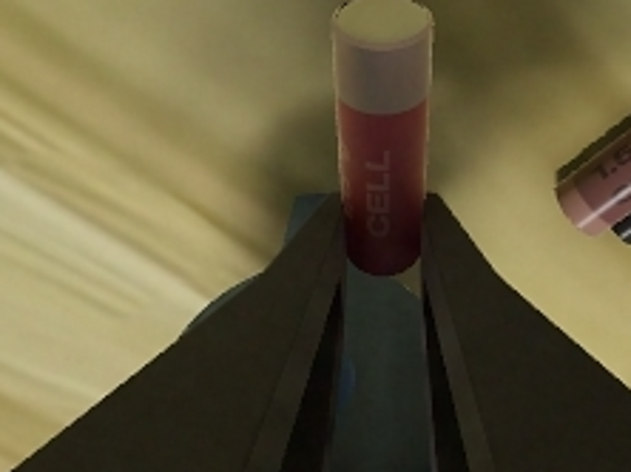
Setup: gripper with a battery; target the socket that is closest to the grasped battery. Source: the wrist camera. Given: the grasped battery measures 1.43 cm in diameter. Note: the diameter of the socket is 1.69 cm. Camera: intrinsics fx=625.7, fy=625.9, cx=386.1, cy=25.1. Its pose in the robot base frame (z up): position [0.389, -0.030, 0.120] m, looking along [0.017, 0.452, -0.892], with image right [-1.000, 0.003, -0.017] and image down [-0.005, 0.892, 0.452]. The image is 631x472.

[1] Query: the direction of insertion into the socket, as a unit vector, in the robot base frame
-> [0.00, 1.00, 0.00]

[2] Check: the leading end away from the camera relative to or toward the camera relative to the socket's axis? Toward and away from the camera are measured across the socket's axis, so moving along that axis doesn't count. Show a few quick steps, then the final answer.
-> Leading end at (383, 248), socket at (307, 379)
Gap along the axis ≈ 18.8 mm
Pushed straight in, it lands at (384, 317)
Its miss has a component of 54.6 px away from the camera
Scale that way ≈ 4.8 px/mm
Offset = 54.6 / 4.8 = 11.4 mm
Answer: away

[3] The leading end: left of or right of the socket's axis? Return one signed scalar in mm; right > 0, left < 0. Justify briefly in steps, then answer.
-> Leading end at (383, 248), socket at (307, 379)
Gap along the axis ≈ 18.8 mm
Pushed straight in, it lands at (384, 317)
Its miss has a component of 78.9 px right
Scale that way ≈ 5.32 px/mm
Offset = 78.9 / 5.32 = 14.8 mm
Answer: 14.8

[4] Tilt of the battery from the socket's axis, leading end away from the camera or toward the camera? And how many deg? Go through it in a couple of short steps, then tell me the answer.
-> If it were straight, the battery would be seen about 44° from end-on
It's seen about 37° from end-on
Its back end leans 44 - 37 = 7° toward the camera, so its leading end points away from the camera
Answer: away, 7°

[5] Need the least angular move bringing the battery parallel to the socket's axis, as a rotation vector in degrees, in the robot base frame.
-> [6, 0, 0]
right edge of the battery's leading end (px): (420, 245)
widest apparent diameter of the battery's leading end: 75 px
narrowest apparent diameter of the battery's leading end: 63 px
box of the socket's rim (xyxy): [259, 337, 354, 427]
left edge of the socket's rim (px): (260, 383)
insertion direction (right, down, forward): [0.00, 0.89, 0.45]
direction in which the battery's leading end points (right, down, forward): [0.00, 0.84, 0.54]
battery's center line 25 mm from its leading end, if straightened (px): (382, 138)
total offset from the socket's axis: 18.7 mm
